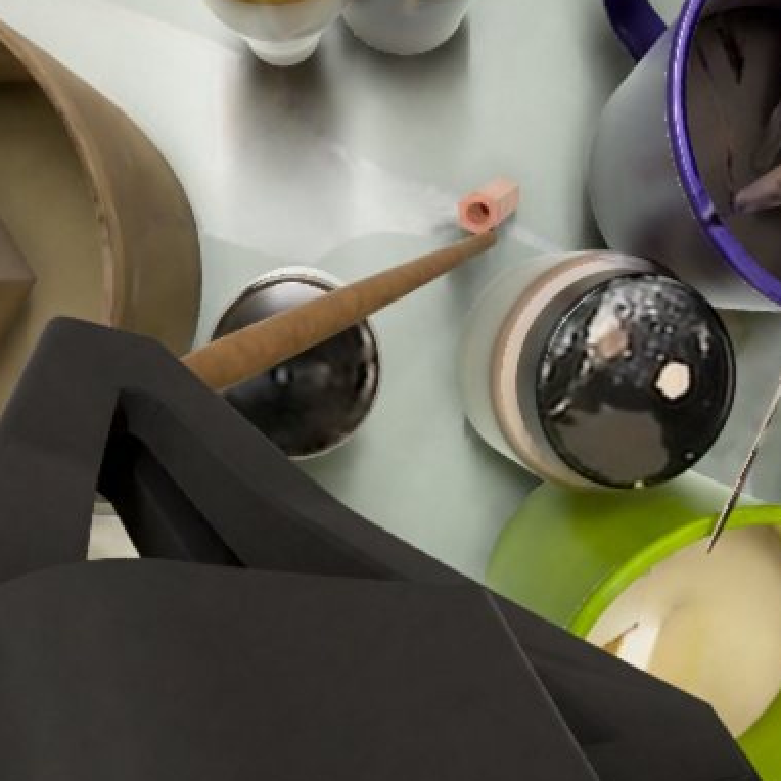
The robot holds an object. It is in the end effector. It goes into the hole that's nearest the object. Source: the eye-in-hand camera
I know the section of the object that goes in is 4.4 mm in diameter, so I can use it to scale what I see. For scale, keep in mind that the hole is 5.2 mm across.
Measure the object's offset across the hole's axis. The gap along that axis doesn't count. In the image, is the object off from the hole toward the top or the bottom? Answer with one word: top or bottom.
bottom
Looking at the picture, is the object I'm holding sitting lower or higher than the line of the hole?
lower
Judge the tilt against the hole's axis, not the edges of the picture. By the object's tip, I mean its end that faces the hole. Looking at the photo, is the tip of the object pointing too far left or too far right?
It's pointing too far right.
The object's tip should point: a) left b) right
a
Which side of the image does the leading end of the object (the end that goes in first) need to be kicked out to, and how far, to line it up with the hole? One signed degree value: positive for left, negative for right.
9°
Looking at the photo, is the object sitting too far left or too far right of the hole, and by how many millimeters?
Too far right, 3.5 mm
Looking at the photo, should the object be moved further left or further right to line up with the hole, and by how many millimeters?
Further left, 3.5 mm
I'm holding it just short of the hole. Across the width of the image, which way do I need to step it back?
To the left.
